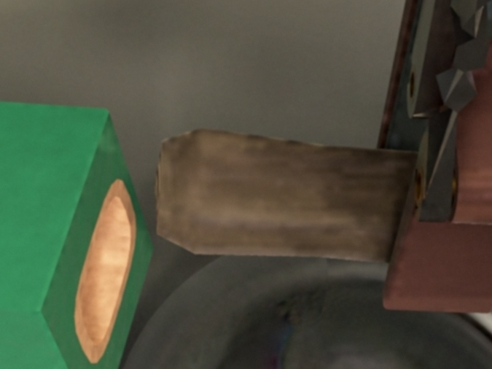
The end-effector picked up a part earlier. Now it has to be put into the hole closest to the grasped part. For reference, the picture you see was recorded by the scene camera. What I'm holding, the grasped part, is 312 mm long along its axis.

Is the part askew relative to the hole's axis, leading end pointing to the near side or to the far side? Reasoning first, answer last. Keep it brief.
If it were straight, the part would be seen about 73° from end-on
It's seen about 91° from end-on
Its back end leans 91 - 73 = 18° to the far side, so its leading end points to the near side
Answer: Near side

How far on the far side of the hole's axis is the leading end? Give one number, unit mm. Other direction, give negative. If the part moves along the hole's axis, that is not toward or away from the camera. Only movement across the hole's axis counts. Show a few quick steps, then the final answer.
Leading end at (154, 185), hole at (107, 270)
Gap along the axis ≈ 7.9 mm
Pushed straight in, it lands at (115, 182)
Its miss has a component of 0.2 px to the far side
Scale that way ≈ 1.69 px/mm
Offset = 0.2 / 1.69 = 0.1 mm
Answer: 0.1

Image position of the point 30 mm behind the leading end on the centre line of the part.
(308, 198)

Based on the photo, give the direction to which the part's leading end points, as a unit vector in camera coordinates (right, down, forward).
[-0.99, -0.08, -0.09]

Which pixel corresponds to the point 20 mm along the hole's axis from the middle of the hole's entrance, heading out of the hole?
(207, 279)

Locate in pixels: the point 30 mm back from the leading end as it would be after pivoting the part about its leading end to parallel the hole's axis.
(307, 198)
